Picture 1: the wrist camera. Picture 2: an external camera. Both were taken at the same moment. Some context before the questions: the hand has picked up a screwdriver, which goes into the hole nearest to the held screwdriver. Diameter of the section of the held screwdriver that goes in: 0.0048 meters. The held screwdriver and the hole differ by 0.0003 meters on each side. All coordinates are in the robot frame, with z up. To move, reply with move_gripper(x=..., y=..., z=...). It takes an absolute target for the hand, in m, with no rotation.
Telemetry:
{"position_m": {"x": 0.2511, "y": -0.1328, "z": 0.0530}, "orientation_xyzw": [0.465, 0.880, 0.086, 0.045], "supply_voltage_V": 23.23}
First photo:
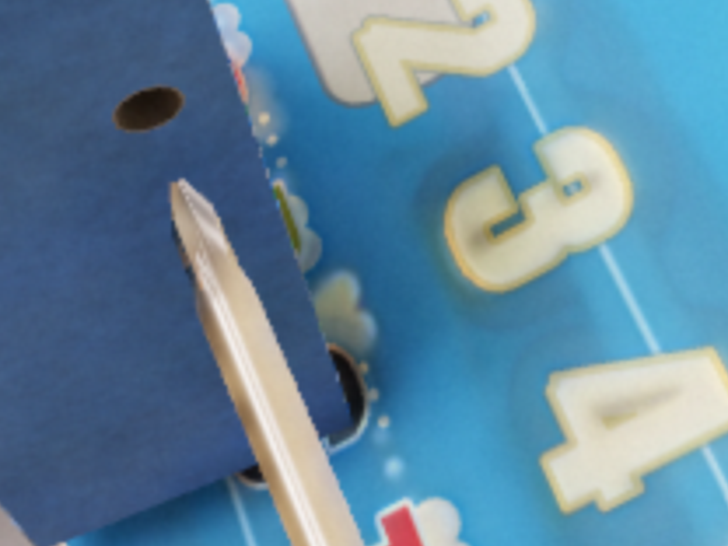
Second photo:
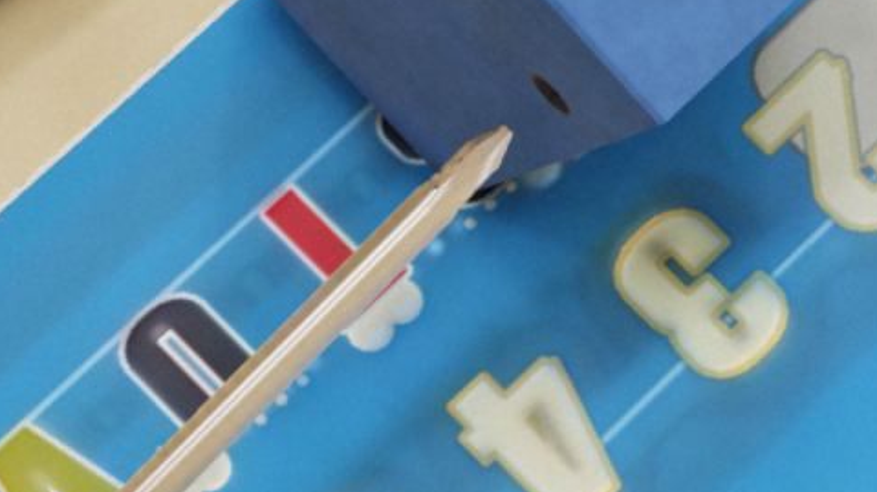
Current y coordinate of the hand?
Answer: -0.1328
